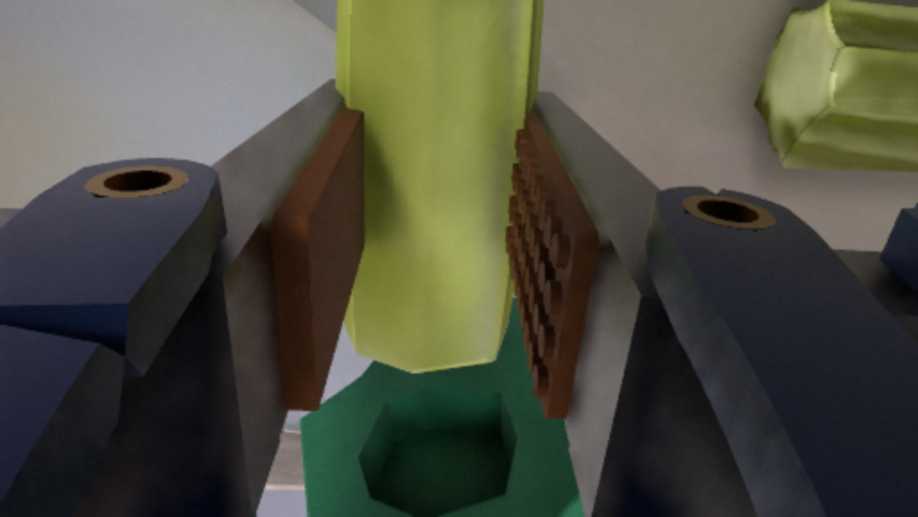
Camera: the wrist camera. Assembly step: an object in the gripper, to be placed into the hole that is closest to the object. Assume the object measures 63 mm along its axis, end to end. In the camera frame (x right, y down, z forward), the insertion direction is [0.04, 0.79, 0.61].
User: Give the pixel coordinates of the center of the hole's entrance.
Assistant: (439, 445)

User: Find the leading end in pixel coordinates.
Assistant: (428, 329)

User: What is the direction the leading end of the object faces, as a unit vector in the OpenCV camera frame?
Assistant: [-0.07, 0.90, 0.42]

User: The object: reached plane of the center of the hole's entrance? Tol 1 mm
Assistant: No

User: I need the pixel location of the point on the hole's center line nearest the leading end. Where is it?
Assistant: (428, 340)

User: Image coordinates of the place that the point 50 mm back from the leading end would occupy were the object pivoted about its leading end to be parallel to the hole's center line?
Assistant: (401, 57)

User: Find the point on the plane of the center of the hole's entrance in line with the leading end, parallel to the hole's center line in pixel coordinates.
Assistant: (438, 435)

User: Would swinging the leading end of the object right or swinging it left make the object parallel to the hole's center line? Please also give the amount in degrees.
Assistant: Right, 8 degrees

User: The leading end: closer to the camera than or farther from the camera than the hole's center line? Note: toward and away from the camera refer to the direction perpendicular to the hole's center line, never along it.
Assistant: Farther

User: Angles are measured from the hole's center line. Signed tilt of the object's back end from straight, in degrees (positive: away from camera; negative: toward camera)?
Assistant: +12°

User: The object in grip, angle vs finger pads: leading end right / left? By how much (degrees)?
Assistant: 0 degrees
